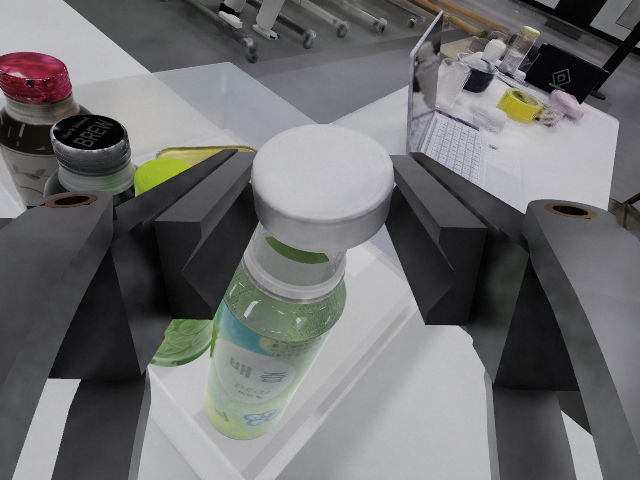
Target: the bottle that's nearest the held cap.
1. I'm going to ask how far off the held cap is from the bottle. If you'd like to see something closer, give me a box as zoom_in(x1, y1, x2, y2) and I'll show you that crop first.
zoom_in(200, 130, 500, 430)
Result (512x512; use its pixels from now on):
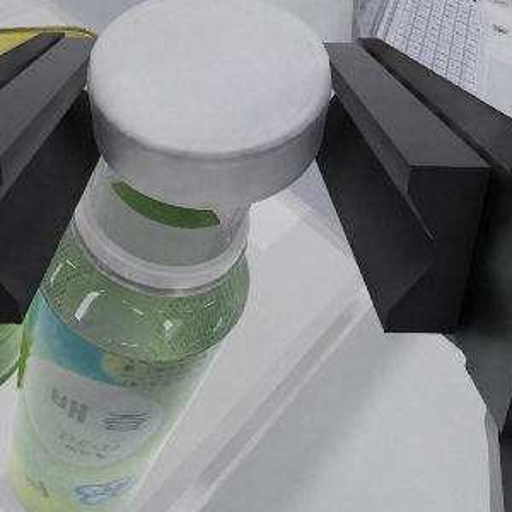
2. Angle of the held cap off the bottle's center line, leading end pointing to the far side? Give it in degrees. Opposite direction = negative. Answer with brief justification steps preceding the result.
Leading end at (208, 116)
10 mm back along its center line: (209, 74)
If it were straight, that would be at (224, 71)
The difference has a component of 5.6 px to the near side
At about 3.51 px/mm, that's 5.6 / 3.51 = 1.6 mm
Its top leans asin(1.6 / 10) = 9° that way, so its leading end points to the far side
Answer: +9
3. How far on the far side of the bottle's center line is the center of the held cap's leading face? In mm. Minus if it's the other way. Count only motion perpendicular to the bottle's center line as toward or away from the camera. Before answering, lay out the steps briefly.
Leading end at (208, 116), bottle at (178, 169)
Gap along the axis ≈ 23.2 mm
Pushed straight on, it lands at (177, 200)
Its miss has a component of 28.9 px to the near side
Scale that way ≈ 3.43 px/mm
Offset = 28.9 / 3.43 = 8.4 mm
Answer: -8.4
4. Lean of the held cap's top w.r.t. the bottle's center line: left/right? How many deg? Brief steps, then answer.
Leading end at (208, 116)
10 mm back along its center line: (209, 74)
If it were straight, that would be at (224, 71)
The difference has a component of 13.4 px left
At about 6.06 px/mm, that's 13.4 / 6.06 = 2.2 mm
Its top leans asin(2.2 / 10) = 13° that way, so its leading end points right
Answer: 13 degrees left
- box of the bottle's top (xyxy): [97, 114, 253, 235]
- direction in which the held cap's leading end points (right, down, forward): [-0.01, 0.60, 0.80]
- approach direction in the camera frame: [-0.26, 0.66, 0.71]
